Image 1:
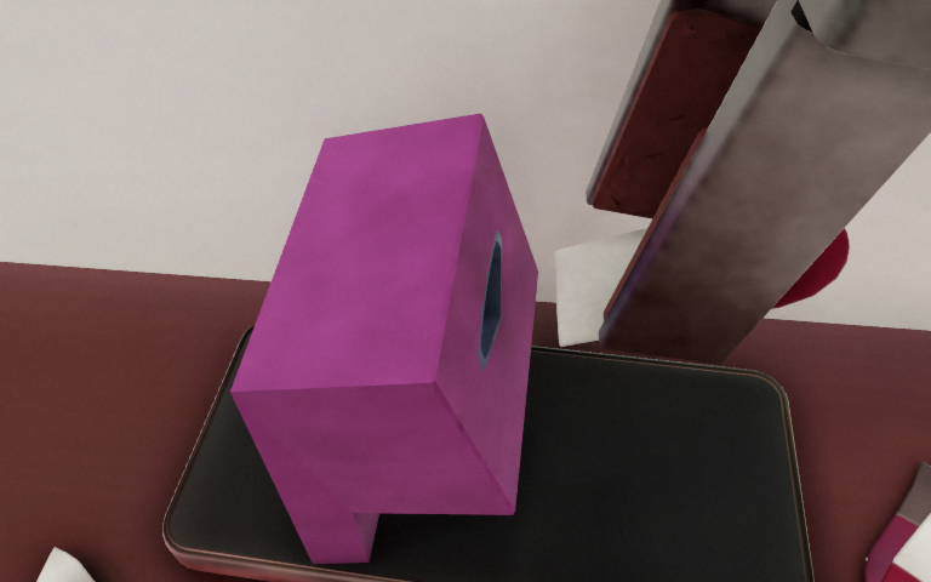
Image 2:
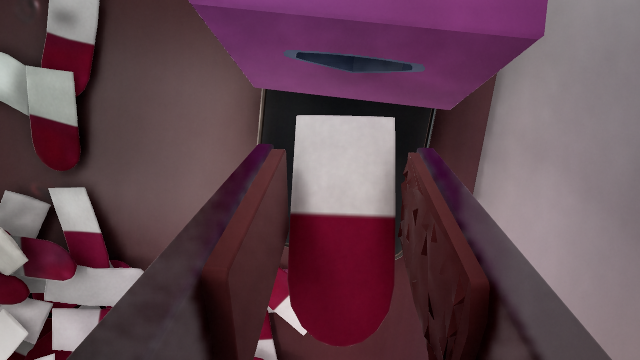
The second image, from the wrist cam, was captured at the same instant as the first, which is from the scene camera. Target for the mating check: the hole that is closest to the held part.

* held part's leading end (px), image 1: (558, 298)
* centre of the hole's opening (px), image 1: (493, 301)
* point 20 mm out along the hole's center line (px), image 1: (591, 294)
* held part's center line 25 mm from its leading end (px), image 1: (685, 271)
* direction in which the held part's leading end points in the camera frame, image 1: [-0.93, 0.20, 0.31]
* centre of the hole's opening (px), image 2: (353, 64)
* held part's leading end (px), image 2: (345, 117)
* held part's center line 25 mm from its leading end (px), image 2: (342, 219)
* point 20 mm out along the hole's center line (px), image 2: (342, 144)
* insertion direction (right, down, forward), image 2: [0.13, -0.99, 0.04]
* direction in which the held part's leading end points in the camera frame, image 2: [0.04, -0.99, 0.13]
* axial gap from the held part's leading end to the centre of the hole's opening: 13.4 mm
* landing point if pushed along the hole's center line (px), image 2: (352, 64)
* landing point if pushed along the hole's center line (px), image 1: (494, 303)

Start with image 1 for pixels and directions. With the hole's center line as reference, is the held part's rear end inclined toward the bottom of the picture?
no

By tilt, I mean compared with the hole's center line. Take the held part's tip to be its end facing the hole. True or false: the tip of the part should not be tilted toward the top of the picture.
False

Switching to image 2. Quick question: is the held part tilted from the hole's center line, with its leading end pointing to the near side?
no
